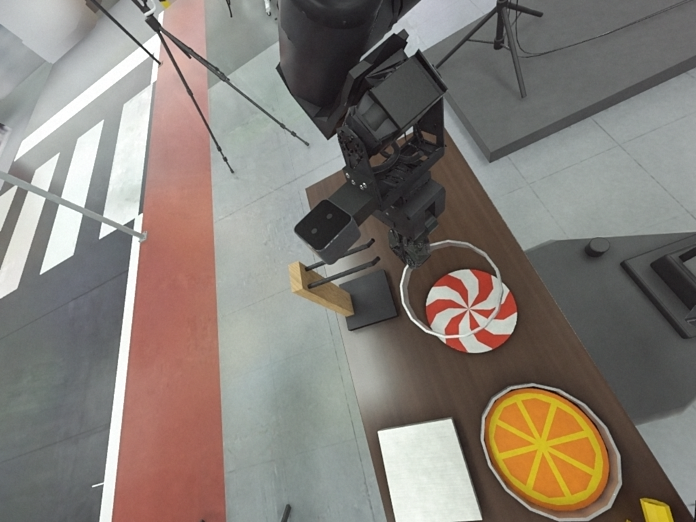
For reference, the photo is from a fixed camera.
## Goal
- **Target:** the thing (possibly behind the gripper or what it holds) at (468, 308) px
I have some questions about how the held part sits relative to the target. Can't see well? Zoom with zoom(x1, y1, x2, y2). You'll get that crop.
zoom(350, 220, 530, 400)
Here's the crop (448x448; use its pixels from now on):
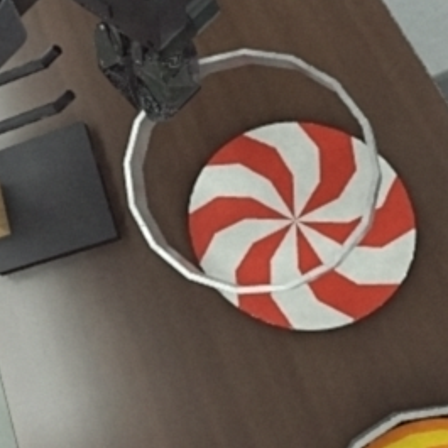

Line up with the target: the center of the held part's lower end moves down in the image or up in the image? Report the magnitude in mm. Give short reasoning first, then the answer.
Lower end at [249, 172], target at [295, 220]
Gap along the axis ≈ 39.5 mm
Pushed straight on, it lands at [253, 187]
Its miss has a component of 36.7 px up in the image
Scale that way ≈ 1.53 px/mm
Offset = 36.7 / 1.53 = 24.0 mm
Answer: 24.0 mm down

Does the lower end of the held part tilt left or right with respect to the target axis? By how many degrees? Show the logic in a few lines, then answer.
Lower end at [249, 172]
20 mm back along its center line: [241, 168]
If it were straight, that would be at [246, 163]
The difference has a component of 6.2 px left
At about 1.79 px/mm, that's 6.2 / 1.79 = 3.5 mm
Its top leans asin(3.5 / 20) = 10° that way, so its lower end points right
Answer: 10 deg right

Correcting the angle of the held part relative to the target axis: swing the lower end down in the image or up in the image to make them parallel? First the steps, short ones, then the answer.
Lower end at [249, 172]
20 mm back along its center line: [241, 168]
If it were straight, that would be at [246, 163]
The difference has a component of 4.1 px down in the image
At about 1.65 px/mm, that's 4.1 / 1.65 = 2.5 mm
Its top leans asin(2.5 / 20) = 7° that way, so its lower end points up in the image
Answer: down

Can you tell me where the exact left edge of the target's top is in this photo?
[189, 228]

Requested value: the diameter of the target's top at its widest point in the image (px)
228

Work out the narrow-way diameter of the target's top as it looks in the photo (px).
203

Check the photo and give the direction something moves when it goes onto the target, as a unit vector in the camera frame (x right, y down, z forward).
[0.38, 0.34, 0.86]

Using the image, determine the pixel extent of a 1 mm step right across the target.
1.7

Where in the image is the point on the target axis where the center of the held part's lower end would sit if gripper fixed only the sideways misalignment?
[294, 207]
